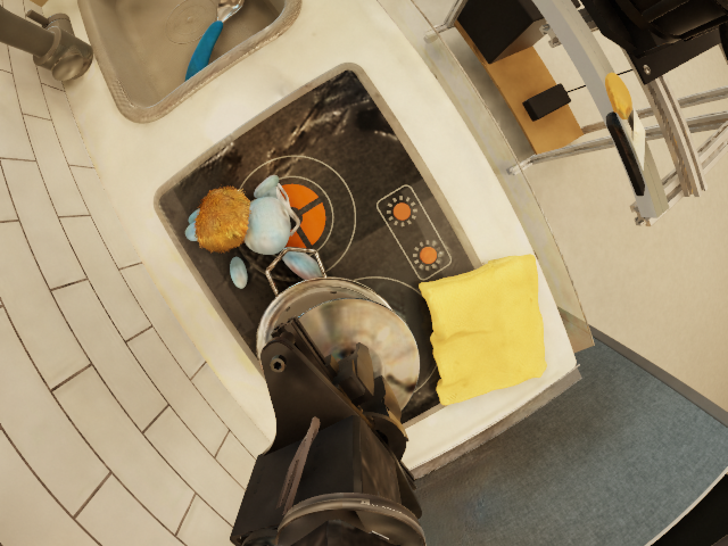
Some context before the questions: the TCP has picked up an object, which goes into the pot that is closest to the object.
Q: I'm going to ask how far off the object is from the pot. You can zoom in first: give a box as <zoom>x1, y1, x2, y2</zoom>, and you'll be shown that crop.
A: <zoom>220, 150, 500, 430</zoom>
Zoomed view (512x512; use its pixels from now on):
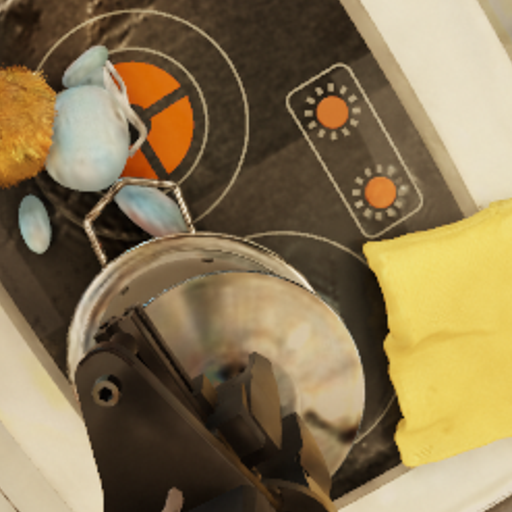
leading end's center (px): [235, 406]
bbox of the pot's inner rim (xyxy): [84, 253, 319, 470]
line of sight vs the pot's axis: 22.6 deg
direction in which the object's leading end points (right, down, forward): [-0.23, -0.06, 0.97]
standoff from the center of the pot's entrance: 47 mm
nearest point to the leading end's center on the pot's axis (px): [193, 427]
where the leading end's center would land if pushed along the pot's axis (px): [235, 351]
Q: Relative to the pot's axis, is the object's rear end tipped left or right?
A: right
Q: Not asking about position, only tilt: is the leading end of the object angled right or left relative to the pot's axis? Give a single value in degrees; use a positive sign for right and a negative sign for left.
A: -10.5
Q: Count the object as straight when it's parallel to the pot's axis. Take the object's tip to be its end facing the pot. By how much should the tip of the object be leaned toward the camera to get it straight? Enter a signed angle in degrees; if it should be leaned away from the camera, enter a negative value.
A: 6.9°
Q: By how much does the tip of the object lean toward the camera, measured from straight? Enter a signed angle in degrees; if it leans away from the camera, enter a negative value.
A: -6.9°
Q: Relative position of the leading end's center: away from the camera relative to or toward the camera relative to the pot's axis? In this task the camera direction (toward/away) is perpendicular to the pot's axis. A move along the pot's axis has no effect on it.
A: toward
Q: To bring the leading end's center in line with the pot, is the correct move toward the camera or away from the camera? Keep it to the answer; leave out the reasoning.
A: away
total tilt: 12.5 deg
